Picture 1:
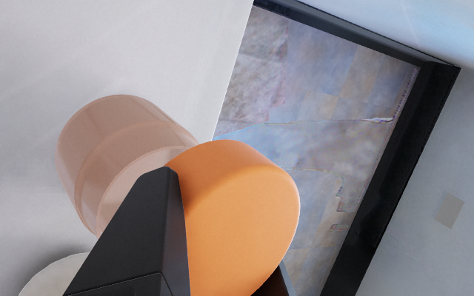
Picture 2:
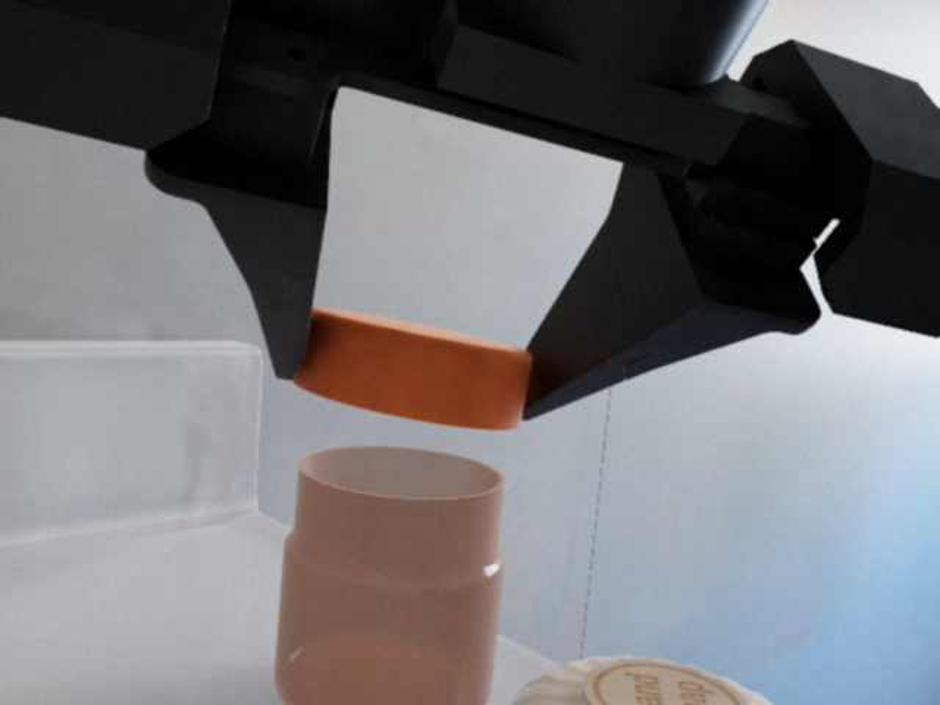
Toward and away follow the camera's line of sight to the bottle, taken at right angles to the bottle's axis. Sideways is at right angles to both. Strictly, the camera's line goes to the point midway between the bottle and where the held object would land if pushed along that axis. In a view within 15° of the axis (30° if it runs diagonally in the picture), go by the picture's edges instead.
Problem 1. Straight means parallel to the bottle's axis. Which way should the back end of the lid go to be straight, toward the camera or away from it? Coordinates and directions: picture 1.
Toward the camera, by 6°.
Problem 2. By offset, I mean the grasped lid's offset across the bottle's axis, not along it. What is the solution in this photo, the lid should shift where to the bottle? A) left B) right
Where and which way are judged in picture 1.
A
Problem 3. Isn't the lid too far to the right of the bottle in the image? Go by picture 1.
Yes
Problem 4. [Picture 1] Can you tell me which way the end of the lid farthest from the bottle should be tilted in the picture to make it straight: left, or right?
Left
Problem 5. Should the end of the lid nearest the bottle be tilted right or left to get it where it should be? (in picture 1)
right
